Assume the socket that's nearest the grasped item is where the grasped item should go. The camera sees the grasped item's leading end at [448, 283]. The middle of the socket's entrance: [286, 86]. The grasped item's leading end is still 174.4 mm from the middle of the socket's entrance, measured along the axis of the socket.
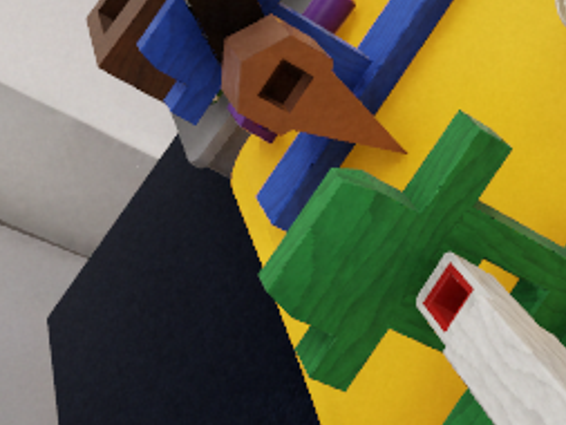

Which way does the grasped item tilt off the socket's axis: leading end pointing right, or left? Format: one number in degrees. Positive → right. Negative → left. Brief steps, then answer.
Leading end at [448, 283]
50 mm back along its center line: [512, 360]
If it were straight, that would be at [525, 377]
The difference has a component of 12.4 px left
At about 3.71 px/mm, that's 12.4 / 3.71 = 3.3 mm
Its tail end leans asin(3.3 / 50) = 4° that way, so its leading end points right
Answer: 4

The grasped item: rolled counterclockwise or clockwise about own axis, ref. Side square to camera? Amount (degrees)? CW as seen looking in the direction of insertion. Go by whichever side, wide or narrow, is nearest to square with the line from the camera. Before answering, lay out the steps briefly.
Across its leading end, its midline runs from [433, 306] to [464, 260]
Square to the camera, that would run from [427, 302] to [469, 265]
So it's rolled about 18° counterclockwise
Answer: counterclockwise, 18°

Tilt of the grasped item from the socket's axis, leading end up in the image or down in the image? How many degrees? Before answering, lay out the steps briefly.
Leading end at [448, 283]
50 mm back along its center line: [512, 360]
If it were straight, that would be at [525, 377]
The difference has a component of 19.3 px up in the image
At about 3.39 px/mm, that's 19.3 / 3.39 = 5.7 mm
Its tail end leans asin(5.7 / 50) = 7° that way, so its leading end points down in the image
Answer: down, 7°
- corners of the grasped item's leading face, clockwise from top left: [445, 249], [482, 270], [452, 316], [414, 296]
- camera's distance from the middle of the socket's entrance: 49.6 cm
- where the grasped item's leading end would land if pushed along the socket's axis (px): [287, 85]
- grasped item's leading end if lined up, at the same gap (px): [447, 284]
